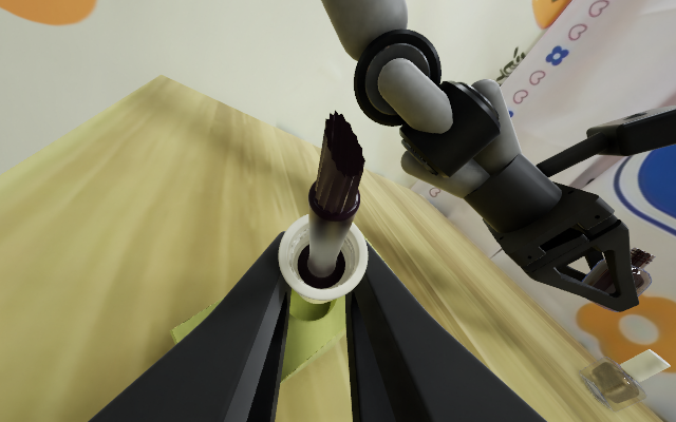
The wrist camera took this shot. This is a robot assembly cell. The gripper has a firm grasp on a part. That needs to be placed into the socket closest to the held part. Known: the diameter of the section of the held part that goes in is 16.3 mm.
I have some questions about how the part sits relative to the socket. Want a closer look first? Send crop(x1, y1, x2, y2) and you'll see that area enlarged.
crop(200, 110, 420, 330)
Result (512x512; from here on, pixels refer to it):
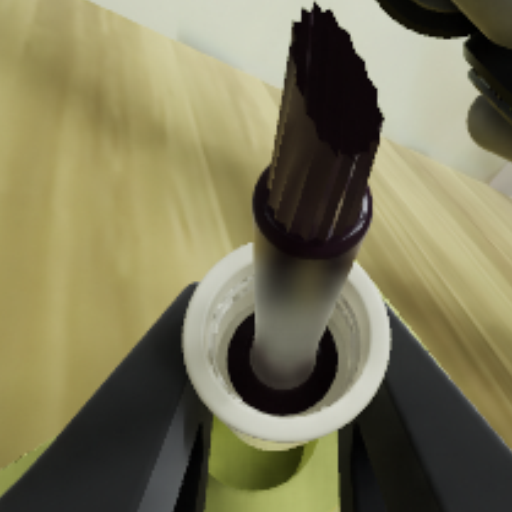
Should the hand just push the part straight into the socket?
Not yet. Tilt the part's tail end 3° right and 6° up in the image, pivoting on its leading end. Shift the part 2 mm left and 2 mm down in the image. Then push it straight in.
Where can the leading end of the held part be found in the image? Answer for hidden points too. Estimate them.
x=275, y=393
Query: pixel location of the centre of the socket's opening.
x=256, y=420
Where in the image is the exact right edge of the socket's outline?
x=320, y=422
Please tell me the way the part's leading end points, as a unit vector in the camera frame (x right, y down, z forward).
[-0.10, 0.38, 0.92]
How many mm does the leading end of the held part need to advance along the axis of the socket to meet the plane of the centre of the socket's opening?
Can't tell exactly from nearly end-on: roughly 5 to 16 mm. A side view would settle it.
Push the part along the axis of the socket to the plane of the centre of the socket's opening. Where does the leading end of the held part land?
x=271, y=405
